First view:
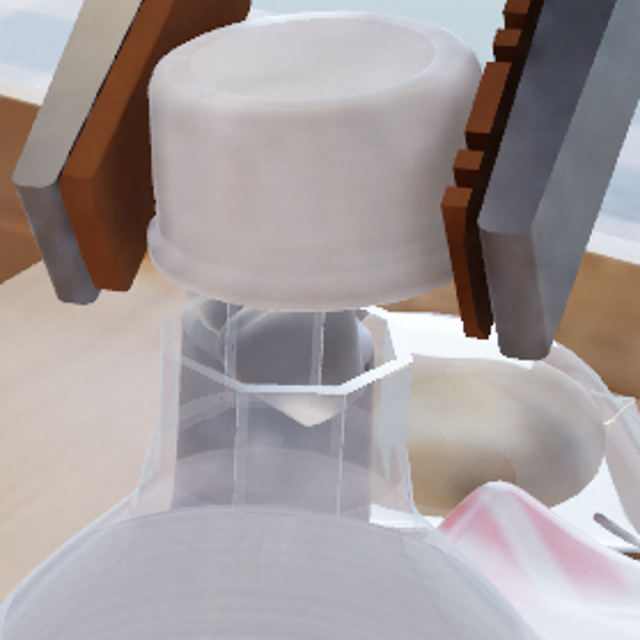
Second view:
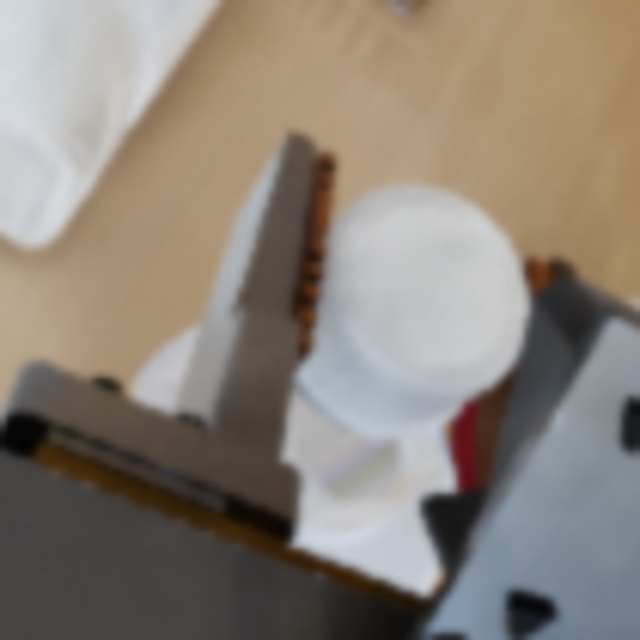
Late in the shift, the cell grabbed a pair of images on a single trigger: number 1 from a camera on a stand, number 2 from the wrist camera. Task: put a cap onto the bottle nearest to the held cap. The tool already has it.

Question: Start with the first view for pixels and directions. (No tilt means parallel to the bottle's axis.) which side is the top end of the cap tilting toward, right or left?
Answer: left
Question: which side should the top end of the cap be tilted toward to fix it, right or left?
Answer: right
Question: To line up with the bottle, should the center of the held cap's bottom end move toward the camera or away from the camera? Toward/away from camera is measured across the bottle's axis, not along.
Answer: Away
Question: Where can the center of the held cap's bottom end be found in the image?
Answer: (322, 240)
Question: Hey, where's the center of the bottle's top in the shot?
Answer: (284, 335)
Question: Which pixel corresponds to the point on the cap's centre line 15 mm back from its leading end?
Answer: (312, 78)
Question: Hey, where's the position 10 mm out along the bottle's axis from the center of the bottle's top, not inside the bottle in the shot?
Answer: (289, 238)
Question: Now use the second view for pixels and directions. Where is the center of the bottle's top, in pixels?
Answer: (361, 430)
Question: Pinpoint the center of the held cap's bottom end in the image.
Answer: (375, 328)
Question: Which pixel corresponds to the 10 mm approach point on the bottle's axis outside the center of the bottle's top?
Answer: (385, 411)
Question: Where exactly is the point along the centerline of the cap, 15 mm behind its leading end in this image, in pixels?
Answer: (428, 290)
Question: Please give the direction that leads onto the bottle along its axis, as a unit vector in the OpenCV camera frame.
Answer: [-0.31, 0.29, 0.91]
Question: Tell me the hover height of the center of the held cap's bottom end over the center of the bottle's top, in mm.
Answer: 14.3 mm
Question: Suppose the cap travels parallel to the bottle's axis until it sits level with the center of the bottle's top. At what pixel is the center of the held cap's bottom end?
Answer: (340, 360)
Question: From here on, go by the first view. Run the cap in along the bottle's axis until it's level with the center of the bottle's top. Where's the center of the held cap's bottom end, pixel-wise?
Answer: (314, 385)
